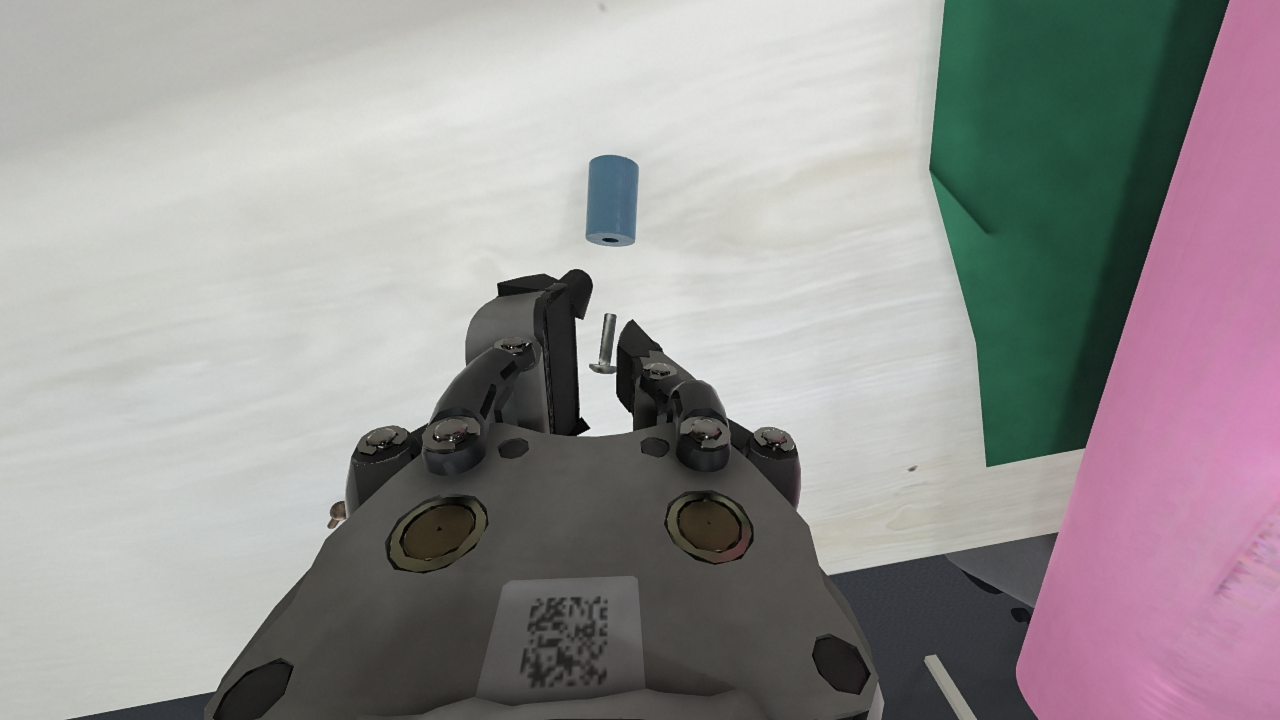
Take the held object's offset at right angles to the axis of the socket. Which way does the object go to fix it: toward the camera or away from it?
Away from the camera, 2.9 mm.

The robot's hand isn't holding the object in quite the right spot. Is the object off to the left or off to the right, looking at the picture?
It's off to the right.

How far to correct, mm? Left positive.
1.6 mm

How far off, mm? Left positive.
-1.6 mm

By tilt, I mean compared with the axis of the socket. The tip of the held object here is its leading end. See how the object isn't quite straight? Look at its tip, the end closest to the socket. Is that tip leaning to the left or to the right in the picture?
Right

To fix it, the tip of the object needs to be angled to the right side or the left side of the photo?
It needs to be angled to the left side.

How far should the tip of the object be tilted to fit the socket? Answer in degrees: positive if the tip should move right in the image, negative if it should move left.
-4°
